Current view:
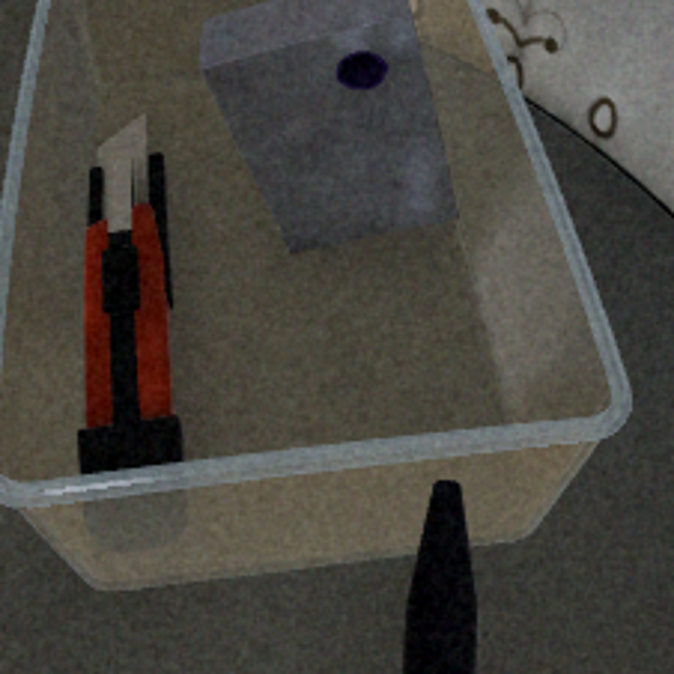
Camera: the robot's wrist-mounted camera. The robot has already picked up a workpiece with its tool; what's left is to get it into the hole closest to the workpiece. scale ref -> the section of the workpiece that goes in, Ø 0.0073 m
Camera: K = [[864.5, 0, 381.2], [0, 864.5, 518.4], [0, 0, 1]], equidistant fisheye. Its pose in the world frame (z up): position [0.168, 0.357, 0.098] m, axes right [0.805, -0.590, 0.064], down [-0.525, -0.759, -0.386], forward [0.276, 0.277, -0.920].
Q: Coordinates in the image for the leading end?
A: x=447, y=479
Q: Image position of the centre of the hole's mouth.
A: x=361, y=71
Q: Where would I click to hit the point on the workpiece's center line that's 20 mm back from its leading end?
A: x=441, y=616
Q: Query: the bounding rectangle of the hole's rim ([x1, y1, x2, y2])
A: [339, 54, 383, 87]
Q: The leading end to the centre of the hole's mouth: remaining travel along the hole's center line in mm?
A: 92.8 mm
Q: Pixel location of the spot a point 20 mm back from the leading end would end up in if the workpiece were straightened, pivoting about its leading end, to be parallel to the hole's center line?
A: x=465, y=614
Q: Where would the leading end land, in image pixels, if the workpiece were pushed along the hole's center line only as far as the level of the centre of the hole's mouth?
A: x=384, y=65
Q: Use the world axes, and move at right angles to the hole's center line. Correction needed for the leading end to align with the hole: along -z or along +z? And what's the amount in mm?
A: -z, 1.5 mm
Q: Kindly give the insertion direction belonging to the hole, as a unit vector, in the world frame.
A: [0.51, 0.86, 0.00]
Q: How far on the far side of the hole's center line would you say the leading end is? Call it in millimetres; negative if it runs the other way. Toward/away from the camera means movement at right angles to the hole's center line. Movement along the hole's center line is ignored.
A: -0.7
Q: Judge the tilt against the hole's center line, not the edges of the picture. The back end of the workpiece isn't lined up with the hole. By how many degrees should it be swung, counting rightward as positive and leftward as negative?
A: +9°
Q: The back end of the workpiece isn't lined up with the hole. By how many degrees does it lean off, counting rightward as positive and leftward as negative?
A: -9°
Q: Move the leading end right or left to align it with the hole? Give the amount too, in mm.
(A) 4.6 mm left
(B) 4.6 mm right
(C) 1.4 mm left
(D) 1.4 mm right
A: A
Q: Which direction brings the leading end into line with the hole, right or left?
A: left
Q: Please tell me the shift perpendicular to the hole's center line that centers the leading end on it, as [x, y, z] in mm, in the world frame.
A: [-3.8, 2.3, -1.5]
